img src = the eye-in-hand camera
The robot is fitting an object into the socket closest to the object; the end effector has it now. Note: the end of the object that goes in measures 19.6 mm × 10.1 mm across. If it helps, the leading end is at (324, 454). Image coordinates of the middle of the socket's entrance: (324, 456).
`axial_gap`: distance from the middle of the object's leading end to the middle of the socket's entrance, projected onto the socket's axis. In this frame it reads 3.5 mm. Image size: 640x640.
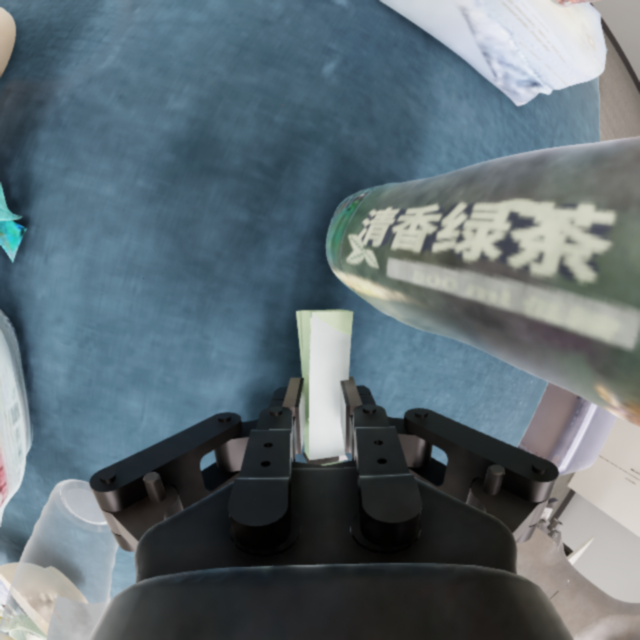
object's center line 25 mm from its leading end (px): (325, 411)
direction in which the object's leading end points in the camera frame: [-0.01, 0.99, 0.12]
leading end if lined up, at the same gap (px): (325, 451)
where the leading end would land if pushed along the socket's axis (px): (324, 459)
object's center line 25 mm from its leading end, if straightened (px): (325, 414)
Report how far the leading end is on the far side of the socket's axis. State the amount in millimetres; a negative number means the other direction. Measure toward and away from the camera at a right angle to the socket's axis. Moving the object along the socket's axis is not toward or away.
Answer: -2
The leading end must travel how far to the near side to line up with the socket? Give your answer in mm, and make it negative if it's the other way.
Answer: -2
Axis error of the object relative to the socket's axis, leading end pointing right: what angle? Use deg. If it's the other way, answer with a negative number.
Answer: 1
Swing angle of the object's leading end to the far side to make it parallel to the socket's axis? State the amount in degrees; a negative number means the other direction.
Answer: 7
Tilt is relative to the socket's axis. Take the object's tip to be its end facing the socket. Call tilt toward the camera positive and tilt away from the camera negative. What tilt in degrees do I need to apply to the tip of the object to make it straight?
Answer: -7°
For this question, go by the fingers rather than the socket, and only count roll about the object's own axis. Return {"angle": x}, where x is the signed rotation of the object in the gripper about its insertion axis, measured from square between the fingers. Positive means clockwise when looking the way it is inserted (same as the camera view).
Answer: {"angle": -15}
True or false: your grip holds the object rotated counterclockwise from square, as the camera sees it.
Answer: True
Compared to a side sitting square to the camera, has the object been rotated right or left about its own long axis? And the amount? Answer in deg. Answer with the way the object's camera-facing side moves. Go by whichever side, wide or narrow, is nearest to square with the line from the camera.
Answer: right, 16°
